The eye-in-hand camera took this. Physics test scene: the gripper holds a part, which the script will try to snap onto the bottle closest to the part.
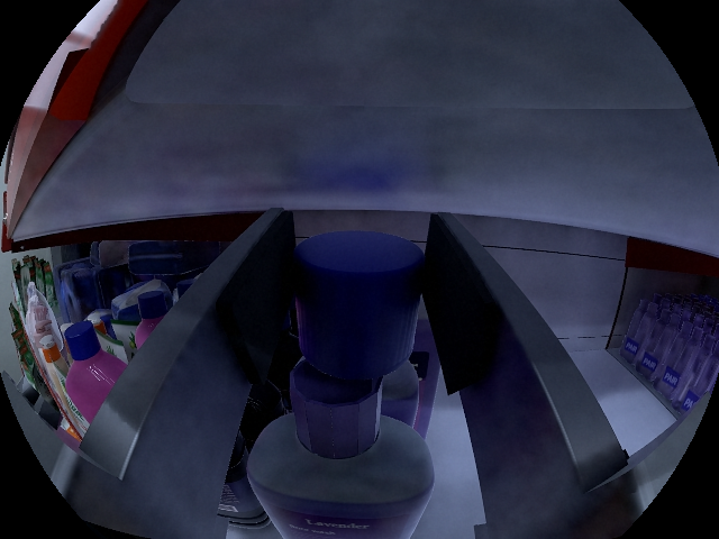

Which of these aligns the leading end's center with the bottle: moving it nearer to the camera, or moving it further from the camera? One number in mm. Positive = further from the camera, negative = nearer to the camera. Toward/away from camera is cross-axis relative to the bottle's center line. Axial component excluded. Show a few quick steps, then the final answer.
Leading end at [356, 338], bottle at [335, 376]
Gap along the axis ≈ 13.4 mm
Pushed straight on, it lands at [356, 369]
Its miss has a component of 6.2 px further from the camera
Scale that way ≈ 1.58 px/mm
Offset = 6.2 / 1.58 = 3.9 mm
Answer: -3.9
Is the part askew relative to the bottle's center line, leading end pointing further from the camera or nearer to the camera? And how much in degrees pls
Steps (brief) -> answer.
Leading end at [356, 338]
30 mm back along its center line: [358, 256]
If it were straight, that would be at [357, 251]
The difference has a component of 3.1 px nearer to the camera
At about 0.54 px/mm, that's 3.1 / 0.54 = 5.7 mm
Its upper end leans asin(5.7 / 30) = 11° that way, so its leading end points further from the camera
Answer: 11° further
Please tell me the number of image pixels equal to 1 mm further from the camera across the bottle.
1.6
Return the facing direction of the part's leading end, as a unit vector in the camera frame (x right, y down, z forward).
[-0.03, 0.92, 0.40]
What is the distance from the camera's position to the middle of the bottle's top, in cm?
9.3 cm
